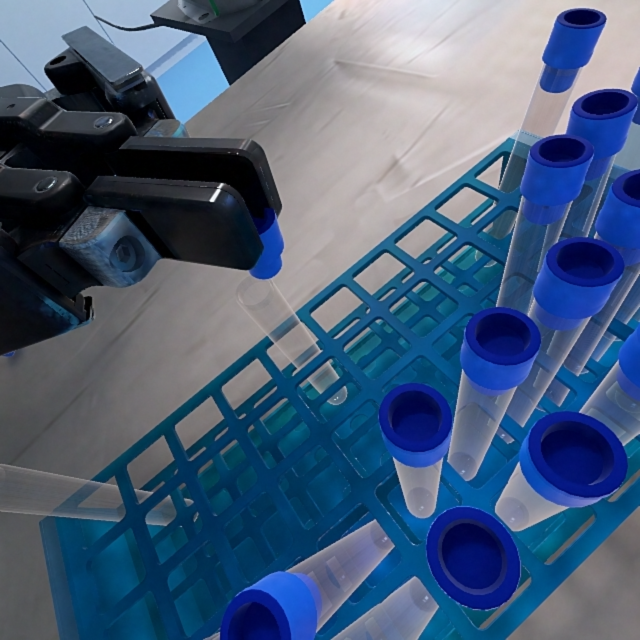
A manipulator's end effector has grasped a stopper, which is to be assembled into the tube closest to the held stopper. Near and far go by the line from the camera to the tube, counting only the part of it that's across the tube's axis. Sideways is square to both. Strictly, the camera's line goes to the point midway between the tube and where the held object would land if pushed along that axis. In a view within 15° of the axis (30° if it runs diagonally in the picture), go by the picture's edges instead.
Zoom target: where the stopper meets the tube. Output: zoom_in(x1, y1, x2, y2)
zoom_in(220, 190, 340, 310)
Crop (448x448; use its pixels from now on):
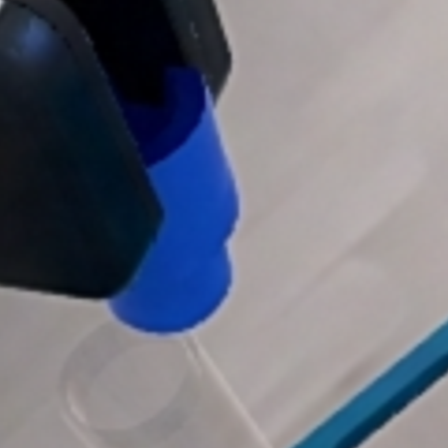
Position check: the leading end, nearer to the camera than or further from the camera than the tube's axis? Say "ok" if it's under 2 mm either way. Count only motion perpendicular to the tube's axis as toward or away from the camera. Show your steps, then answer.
Leading end at (171, 288), tube at (127, 374)
Gap along the axis ≈ 1.7 mm
Pushed straight in, it lands at (179, 301)
Its miss has a component of 28.3 px further from the camera
Scale that way ≈ 9.51 px/mm
Offset = 28.3 / 9.51 = 3.0 mm
Answer: Further
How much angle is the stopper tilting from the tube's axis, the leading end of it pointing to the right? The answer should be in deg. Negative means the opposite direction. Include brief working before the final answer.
Leading end at (171, 288)
10 mm back along its center line: (140, 199)
If it were straight, that would be at (113, 205)
The difference has a component of 24.9 px to the right
At about 14.1 px/mm, that's 24.9 / 14.1 = 1.8 mm
Its rear end leans asin(1.8 / 10) = 10° that way, so its leading end points to the left
Answer: -10
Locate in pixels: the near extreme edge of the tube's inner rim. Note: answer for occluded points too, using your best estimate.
(155, 415)
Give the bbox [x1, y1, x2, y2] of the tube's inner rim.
[68, 321, 187, 430]
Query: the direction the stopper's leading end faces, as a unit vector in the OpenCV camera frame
[0.09, 0.51, 0.85]
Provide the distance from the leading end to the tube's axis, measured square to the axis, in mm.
7.3
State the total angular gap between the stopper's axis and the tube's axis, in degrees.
11
